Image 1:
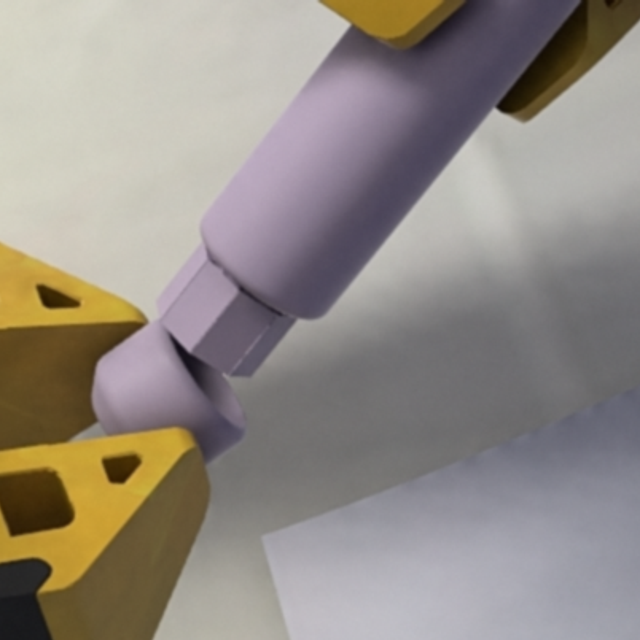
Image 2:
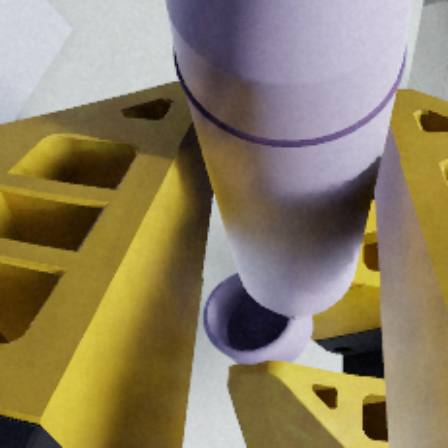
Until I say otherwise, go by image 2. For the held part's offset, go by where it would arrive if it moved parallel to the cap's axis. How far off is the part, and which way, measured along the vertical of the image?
4.4 mm toward the top
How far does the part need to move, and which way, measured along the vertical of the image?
4.4 mm toward the bottom
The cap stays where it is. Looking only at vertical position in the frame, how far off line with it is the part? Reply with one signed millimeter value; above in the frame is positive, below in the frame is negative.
+4.4 mm
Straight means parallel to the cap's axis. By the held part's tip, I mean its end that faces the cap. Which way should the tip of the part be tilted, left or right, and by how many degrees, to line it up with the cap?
Right, 16 degrees
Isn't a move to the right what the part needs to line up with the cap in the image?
No
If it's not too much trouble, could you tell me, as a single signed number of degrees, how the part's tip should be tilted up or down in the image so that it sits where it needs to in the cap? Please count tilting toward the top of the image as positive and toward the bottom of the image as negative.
-7°
